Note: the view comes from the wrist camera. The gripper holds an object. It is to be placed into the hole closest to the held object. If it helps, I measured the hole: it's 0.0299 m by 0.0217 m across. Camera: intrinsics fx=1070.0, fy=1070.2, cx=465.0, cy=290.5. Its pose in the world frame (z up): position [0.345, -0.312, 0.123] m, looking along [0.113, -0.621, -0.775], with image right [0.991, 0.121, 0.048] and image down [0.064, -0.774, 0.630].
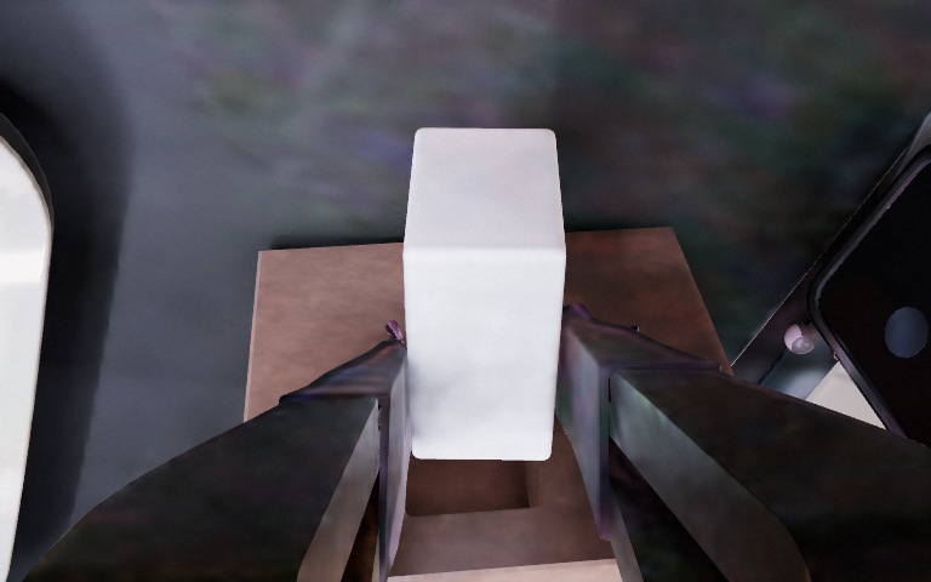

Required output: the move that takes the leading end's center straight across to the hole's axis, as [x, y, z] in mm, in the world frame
[-2.4, -0.3, 0.1]
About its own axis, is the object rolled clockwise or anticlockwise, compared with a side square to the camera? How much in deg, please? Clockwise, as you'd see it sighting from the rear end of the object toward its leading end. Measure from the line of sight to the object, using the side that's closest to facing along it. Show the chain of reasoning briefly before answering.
Across its leading end, its midline runs from (417, 388) to (546, 389)
Square to the camera, that would run from (417, 387) to (546, 389)
So it's rolled about 0°
Answer: 0 degrees
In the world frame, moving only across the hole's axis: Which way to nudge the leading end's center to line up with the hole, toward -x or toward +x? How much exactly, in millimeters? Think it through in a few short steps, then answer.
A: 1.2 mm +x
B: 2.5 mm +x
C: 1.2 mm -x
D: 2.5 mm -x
Move to the right ≈ -2.5 mm, along [0.99, 0.12, 0.06]
Move further from the camera ≈ -0.2 mm, along [0.06, 0.01, -1.00]
x: -2.5 × 0.99 + -0.2 × 0.06 = -2.5 mm
Answer: D
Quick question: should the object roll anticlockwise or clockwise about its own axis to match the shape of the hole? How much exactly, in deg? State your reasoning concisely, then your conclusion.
Across its leading end, its midline runs from (417, 388) to (546, 389)
Matched to the hole, that would run from (417, 393) to (546, 384)
So it's rolled about 6° clockwise
Answer: anticlockwise, 6 degrees
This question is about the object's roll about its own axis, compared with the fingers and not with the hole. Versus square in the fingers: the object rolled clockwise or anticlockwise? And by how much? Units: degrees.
clockwise, 4 degrees
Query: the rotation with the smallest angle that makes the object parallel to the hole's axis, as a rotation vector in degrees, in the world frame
[0, 0, 0]
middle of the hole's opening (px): (465, 436)
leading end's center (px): (481, 388)
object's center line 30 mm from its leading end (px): (484, 225)
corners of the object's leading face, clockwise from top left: (421, 323), (543, 325), (551, 464), (411, 462)
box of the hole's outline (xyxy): [391, 365, 550, 518]
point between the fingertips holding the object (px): (478, 342)
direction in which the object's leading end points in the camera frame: [0.00, 0.77, 0.63]
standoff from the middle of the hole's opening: 10.0 mm
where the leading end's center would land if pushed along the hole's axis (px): (481, 435)
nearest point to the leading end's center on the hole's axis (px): (465, 389)
